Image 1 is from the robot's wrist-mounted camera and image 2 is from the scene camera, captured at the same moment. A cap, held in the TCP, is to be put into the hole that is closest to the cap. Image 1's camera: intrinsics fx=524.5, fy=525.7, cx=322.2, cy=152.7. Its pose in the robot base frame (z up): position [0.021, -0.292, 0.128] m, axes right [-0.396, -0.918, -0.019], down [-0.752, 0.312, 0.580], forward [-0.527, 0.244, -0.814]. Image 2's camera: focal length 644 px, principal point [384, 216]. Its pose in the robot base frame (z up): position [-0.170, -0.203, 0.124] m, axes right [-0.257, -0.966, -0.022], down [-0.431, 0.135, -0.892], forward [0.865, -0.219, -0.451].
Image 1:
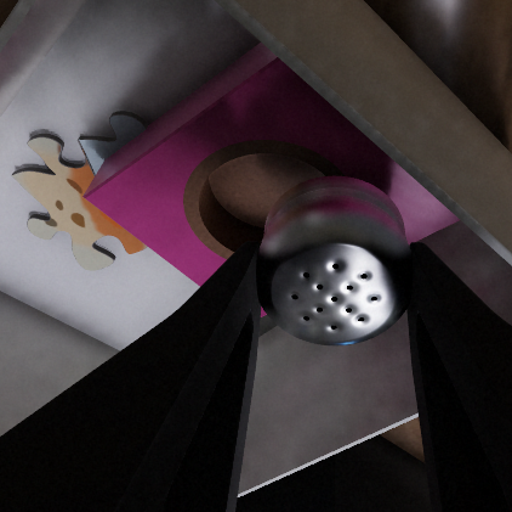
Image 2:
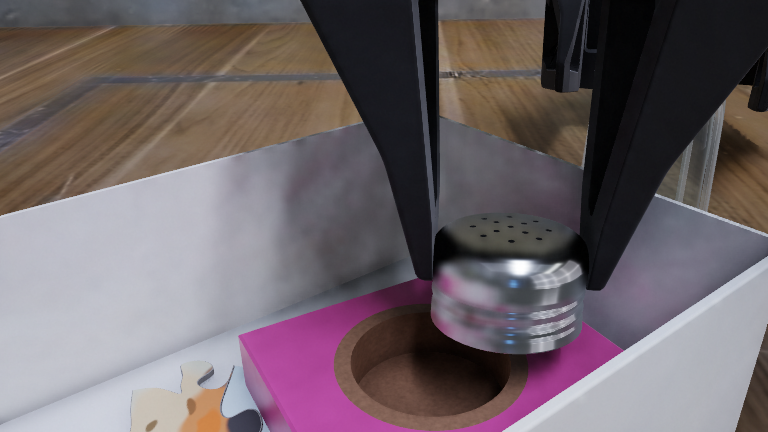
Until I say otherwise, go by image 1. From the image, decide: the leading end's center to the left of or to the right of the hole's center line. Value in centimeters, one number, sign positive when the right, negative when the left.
1.63

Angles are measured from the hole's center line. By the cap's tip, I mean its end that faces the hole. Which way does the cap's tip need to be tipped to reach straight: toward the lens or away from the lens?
Toward the lens, by 8.7°.

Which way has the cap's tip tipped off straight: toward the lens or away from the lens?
Away from the lens, by 8.7°.

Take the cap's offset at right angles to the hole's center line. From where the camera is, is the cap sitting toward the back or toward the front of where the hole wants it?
front

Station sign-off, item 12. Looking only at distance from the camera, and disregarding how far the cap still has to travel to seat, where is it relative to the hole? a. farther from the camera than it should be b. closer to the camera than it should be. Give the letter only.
b
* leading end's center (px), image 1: [334, 236]
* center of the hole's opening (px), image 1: [270, 211]
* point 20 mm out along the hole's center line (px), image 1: [261, 270]
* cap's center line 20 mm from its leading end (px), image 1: [334, 295]
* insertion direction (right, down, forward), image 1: [0.02, -0.58, 0.81]
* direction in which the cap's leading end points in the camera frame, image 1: [0.02, -0.45, 0.89]
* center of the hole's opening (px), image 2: [430, 358]
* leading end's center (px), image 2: [504, 316]
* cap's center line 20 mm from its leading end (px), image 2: [510, 232]
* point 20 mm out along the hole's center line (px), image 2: [430, 286]
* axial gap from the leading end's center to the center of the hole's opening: 1.15 cm
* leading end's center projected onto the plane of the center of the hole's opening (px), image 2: [501, 357]
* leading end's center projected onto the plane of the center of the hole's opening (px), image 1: [334, 204]
